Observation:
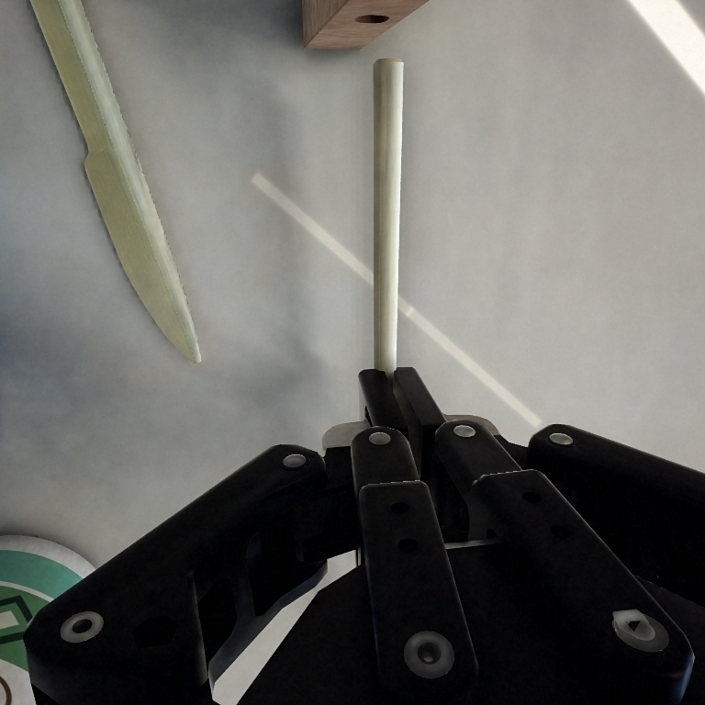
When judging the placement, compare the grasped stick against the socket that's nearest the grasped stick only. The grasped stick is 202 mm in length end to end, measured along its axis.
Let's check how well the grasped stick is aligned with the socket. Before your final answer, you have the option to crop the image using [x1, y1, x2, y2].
[320, 0, 510, 190]
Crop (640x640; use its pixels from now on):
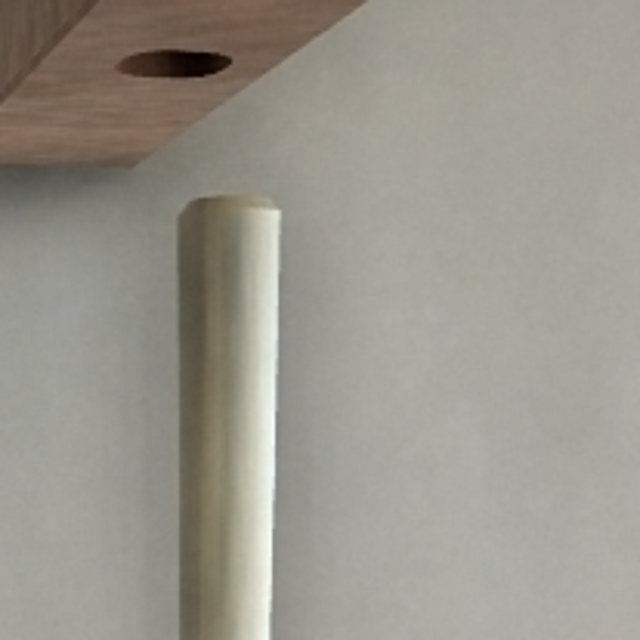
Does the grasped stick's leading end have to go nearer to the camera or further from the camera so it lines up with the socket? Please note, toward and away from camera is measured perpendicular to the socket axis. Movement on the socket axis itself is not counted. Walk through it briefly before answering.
Leading end at (228, 200), socket at (173, 64)
Gap along the axis ≈ 7.5 mm
Pushed straight in, it lands at (228, 76)
Its miss has a component of 13.2 px further from the camera
Scale that way ≈ 3.6 px/mm
Offset = 13.2 / 3.6 = 3.7 mm
Final answer: Nearer
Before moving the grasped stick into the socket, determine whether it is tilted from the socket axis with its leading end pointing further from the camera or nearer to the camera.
Nearer
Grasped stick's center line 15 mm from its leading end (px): (227, 435)
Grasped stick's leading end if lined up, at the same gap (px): (174, 191)
